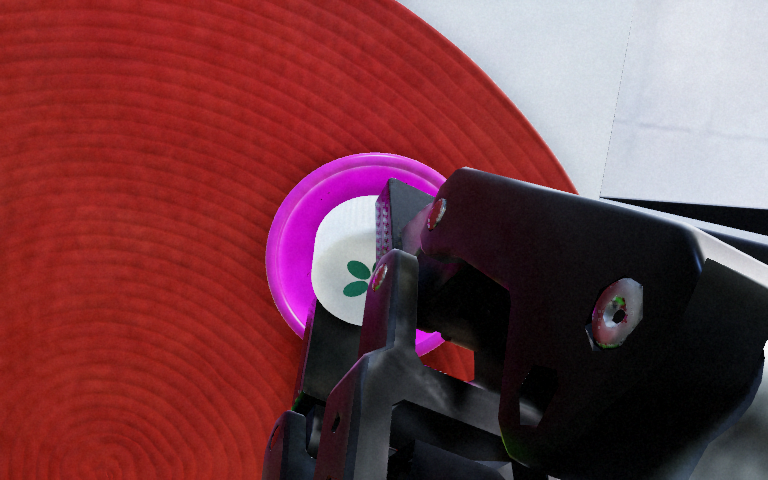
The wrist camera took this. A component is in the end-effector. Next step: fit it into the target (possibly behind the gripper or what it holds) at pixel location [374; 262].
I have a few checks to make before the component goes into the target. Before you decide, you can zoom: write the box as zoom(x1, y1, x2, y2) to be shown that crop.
zoom(210, 0, 630, 420)
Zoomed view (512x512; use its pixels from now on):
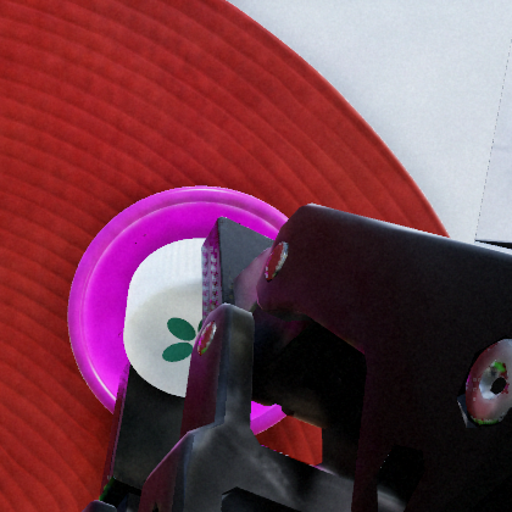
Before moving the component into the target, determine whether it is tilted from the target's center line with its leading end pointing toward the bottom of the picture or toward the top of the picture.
up
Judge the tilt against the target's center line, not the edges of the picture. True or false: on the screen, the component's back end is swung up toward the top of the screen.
False
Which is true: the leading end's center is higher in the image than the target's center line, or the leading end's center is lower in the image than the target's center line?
higher
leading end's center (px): (198, 298)
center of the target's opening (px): (200, 320)
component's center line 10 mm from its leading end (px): (198, 325)
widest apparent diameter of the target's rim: 241 px
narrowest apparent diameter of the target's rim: 233 px
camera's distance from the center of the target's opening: 17.0 cm
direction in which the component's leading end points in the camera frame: [-0.02, -0.54, 0.84]
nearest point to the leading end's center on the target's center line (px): (200, 327)
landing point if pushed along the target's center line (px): (199, 292)
